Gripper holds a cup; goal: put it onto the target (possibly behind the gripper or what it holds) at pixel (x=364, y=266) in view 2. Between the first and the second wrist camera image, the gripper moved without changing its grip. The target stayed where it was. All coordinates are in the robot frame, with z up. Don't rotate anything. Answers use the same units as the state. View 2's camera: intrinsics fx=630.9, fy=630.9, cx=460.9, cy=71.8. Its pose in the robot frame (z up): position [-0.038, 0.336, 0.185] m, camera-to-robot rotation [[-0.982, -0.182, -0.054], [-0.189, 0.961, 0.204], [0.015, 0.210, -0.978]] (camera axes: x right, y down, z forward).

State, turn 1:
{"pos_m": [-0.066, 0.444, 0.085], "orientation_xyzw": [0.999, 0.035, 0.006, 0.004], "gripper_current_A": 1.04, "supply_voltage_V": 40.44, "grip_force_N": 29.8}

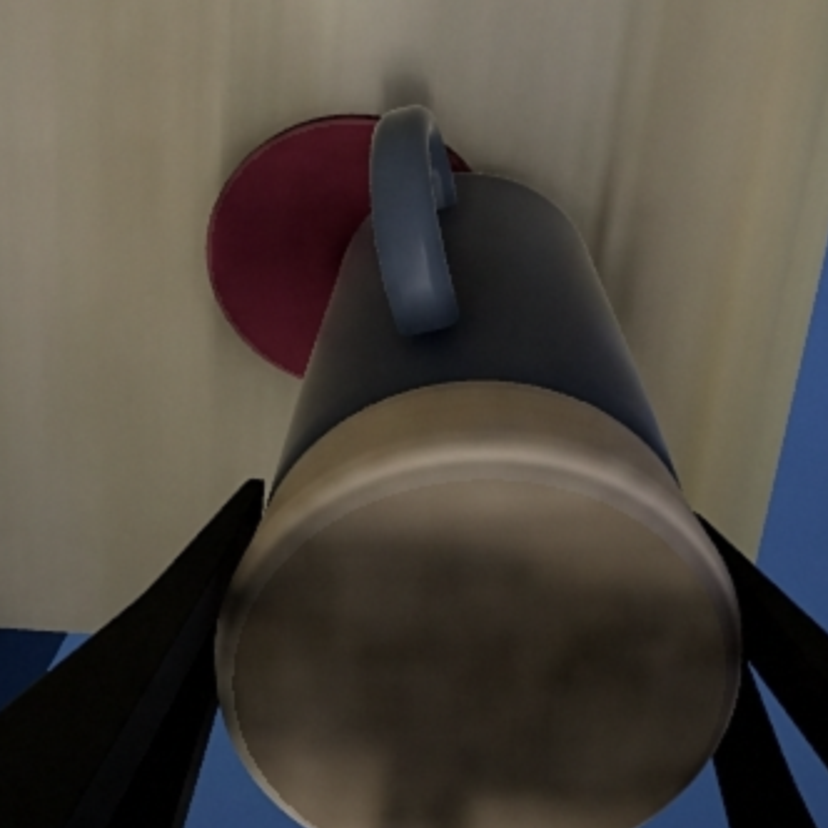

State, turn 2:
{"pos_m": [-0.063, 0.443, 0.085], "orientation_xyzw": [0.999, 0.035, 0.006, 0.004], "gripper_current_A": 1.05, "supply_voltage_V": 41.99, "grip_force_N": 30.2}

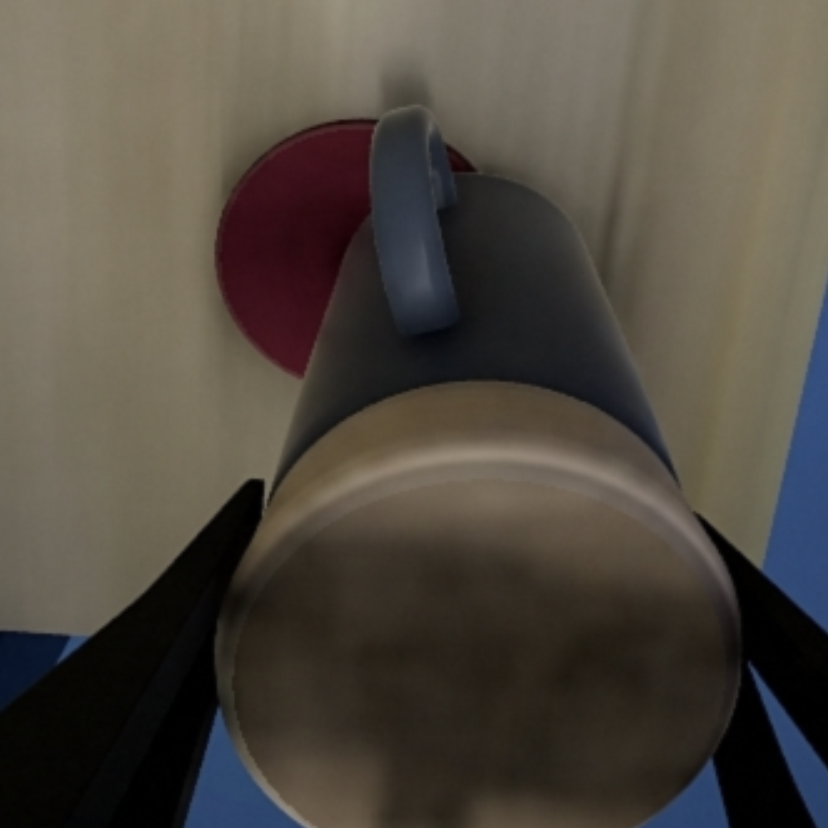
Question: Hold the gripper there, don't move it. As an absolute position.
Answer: [-0.063, 0.443, 0.085]
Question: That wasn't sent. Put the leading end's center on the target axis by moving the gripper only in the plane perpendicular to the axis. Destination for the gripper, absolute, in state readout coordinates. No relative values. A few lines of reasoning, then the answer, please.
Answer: Now at [-0.063, 0.443, 0.085]
Move by [0.033, -0.002, 0.000]
x: -0.063 + 0.033 = -0.030
y: 0.443 - 0.002 = 0.441
z: 0.085 + 0.000 = 0.085
Answer: [-0.030, 0.441, 0.085]
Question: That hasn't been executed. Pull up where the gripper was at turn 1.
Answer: [-0.066, 0.444, 0.085]
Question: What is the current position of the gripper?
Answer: [-0.063, 0.443, 0.085]
